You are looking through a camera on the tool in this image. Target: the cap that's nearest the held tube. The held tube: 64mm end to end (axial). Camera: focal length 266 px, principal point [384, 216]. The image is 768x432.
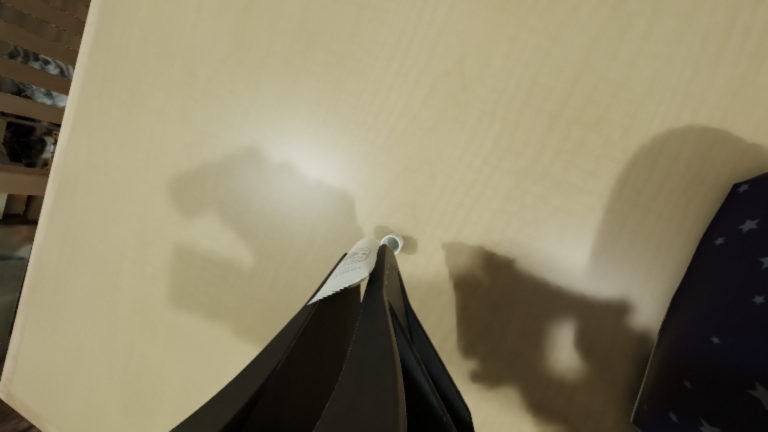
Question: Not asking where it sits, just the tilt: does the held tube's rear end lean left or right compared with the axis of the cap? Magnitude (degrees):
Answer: Right, 1°

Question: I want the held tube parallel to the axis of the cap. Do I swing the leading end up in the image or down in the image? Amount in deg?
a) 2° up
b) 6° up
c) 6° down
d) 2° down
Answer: c

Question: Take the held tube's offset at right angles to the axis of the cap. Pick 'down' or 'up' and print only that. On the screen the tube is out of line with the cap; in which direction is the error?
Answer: up
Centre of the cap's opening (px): [390, 245]
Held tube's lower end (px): [375, 245]
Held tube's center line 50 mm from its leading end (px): [348, 276]
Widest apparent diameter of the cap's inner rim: 17 px
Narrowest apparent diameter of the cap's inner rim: 17 px
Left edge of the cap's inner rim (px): [382, 245]
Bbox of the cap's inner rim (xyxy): [382, 236, 399, 253]
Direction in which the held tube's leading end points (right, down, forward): [0.19, -0.14, 0.97]

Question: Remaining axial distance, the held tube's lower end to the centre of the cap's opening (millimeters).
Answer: Hard to tell from nearly end-on: probably 42 to 63 mm. A look from the side would help.
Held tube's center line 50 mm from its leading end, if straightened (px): [345, 264]
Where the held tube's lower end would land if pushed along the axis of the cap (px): [390, 235]
